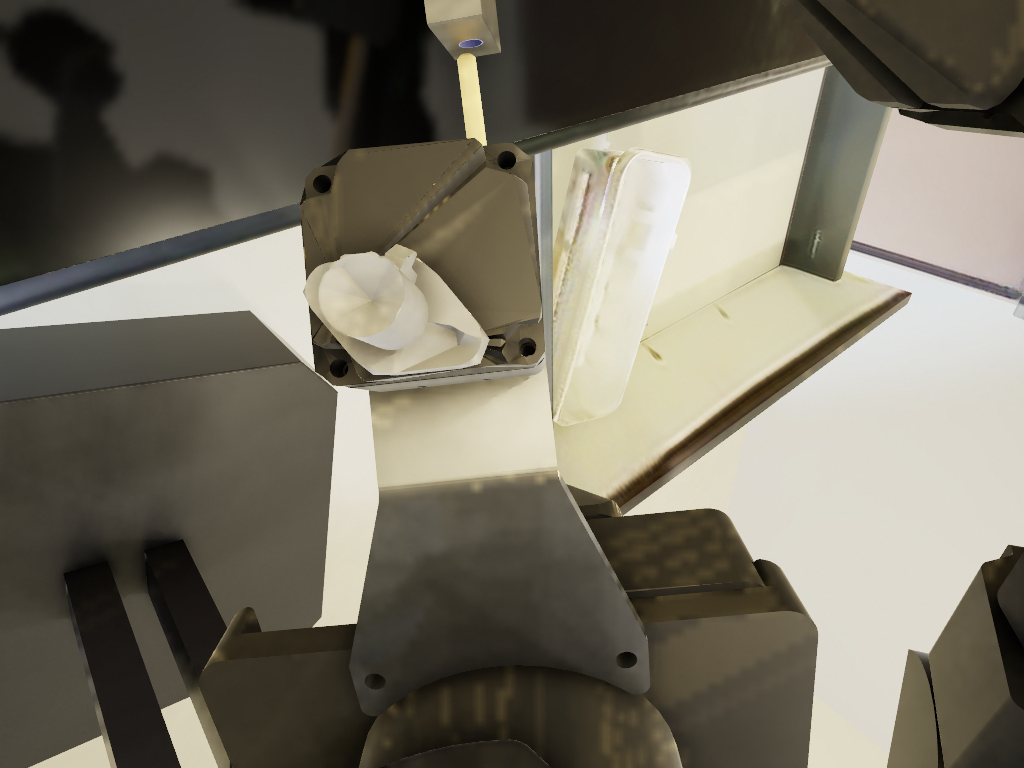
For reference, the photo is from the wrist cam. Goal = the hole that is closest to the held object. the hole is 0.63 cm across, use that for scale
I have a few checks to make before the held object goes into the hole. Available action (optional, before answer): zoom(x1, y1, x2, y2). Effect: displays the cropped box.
zoom(380, 20, 500, 140)
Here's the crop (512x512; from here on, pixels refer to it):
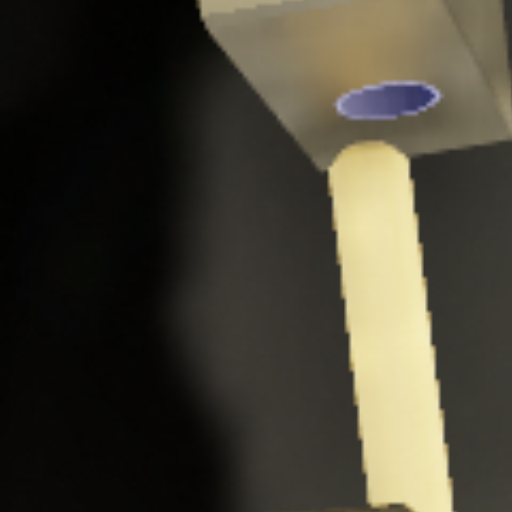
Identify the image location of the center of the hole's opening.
(387, 101)
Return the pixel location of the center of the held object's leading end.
(366, 150)
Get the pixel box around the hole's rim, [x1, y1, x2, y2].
[341, 84, 434, 117]
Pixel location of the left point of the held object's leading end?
(327, 155)
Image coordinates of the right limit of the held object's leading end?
(406, 145)
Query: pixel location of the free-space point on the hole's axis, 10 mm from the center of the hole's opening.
(407, 261)
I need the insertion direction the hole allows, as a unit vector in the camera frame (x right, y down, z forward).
[-0.12, -0.97, -0.21]
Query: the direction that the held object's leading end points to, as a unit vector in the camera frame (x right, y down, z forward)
[-0.12, -0.97, -0.20]
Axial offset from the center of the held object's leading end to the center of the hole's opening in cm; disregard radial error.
0.2 cm
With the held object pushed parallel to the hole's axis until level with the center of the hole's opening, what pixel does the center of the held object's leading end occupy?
(363, 120)
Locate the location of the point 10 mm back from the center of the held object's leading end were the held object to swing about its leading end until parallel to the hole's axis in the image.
(385, 307)
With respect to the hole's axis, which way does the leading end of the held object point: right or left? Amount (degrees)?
0°
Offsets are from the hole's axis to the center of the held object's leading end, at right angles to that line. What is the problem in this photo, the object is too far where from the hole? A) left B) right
A
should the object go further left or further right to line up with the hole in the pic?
further right
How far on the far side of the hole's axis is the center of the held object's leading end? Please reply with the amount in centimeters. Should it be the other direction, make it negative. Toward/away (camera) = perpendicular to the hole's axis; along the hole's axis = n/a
0.3
